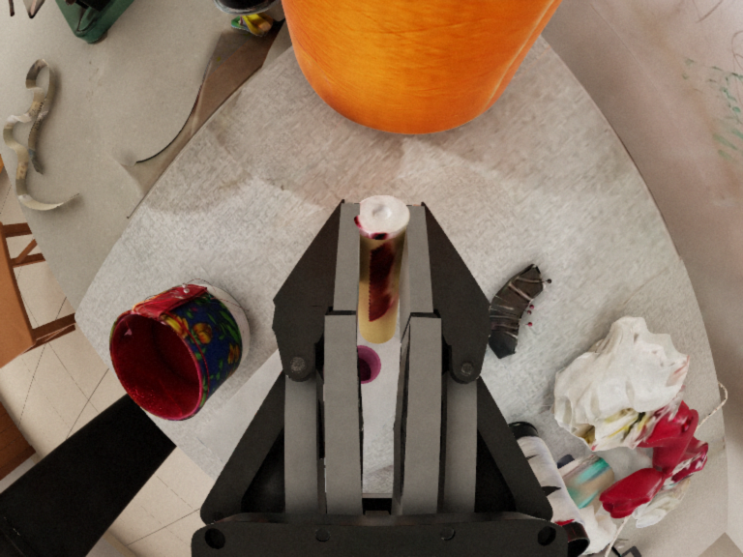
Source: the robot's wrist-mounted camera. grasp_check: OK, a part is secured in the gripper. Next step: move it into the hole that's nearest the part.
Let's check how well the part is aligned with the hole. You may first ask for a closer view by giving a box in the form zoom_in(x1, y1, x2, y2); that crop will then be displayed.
zoom_in(310, 210, 510, 410)
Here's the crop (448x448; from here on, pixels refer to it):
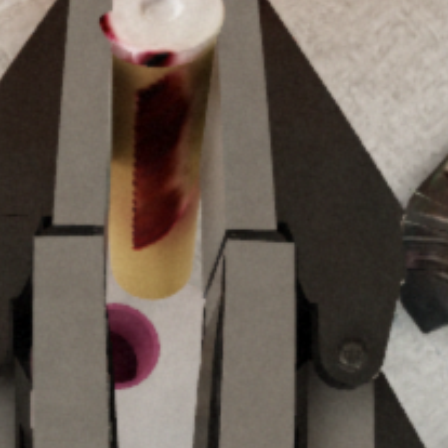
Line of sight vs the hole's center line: 19°
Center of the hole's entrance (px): [116, 345]
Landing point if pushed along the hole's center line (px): [117, 315]
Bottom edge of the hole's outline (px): [116, 383]
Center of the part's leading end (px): [151, 264]
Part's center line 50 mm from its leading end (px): [157, 106]
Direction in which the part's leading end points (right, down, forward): [0.00, 0.61, 0.79]
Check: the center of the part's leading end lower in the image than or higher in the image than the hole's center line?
Higher
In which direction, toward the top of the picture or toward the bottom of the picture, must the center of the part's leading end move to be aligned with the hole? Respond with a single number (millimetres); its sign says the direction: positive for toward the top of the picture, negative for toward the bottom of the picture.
-8
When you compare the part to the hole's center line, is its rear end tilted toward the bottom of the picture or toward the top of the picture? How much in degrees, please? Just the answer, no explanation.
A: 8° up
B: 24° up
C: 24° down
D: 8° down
A
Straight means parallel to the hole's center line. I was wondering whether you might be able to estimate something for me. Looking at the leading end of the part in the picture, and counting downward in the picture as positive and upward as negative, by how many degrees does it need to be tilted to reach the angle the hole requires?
-8°
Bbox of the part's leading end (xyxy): [110, 229, 192, 301]
